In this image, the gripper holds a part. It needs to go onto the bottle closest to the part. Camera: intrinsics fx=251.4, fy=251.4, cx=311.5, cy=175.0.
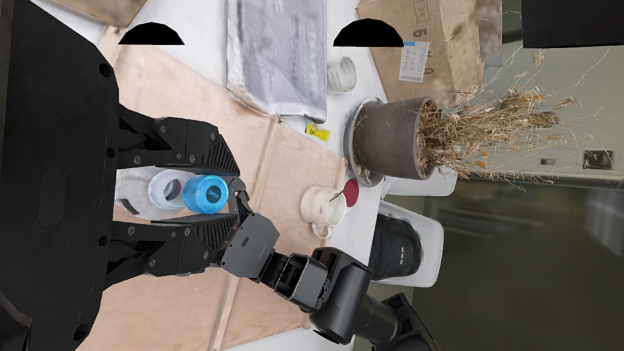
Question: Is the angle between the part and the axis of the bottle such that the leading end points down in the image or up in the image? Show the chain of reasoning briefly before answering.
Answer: Leading end at (200, 193)
10 mm back along its center line: (208, 194)
If it were straight, that would be at (206, 195)
The difference has a component of 1.9 px up in the image
At about 1.3 px/mm, that's 1.9 / 1.3 = 1.5 mm
Its back end leans asin(1.5 / 10) = 9° that way, so its leading end points down in the image
=> down
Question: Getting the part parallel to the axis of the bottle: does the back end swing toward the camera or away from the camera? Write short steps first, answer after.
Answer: If it were straight, the part would be seen about 27° from end-on
It's seen about 35° from end-on
Its back end leans 35 - 27 = 8° away from the camera, so its leading end points toward the camera
=> toward
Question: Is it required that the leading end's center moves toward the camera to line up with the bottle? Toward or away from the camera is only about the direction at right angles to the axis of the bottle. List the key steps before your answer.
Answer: Leading end at (200, 193), bottle at (179, 192)
Gap along the axis ≈ 7.6 mm
Pushed straight on, it lands at (195, 192)
Its miss has a component of 15.6 px away from the camera
Scale that way ≈ 1.23 px/mm
Offset = 15.6 / 1.23 = 12.7 mm
=> yes
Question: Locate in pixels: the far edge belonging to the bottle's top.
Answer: (194, 196)
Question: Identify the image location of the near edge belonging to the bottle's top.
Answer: (162, 187)
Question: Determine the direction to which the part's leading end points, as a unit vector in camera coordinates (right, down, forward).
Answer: [-0.86, 0.01, 0.52]
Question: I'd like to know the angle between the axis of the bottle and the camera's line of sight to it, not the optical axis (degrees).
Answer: 23
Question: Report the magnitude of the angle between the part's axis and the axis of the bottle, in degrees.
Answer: 11
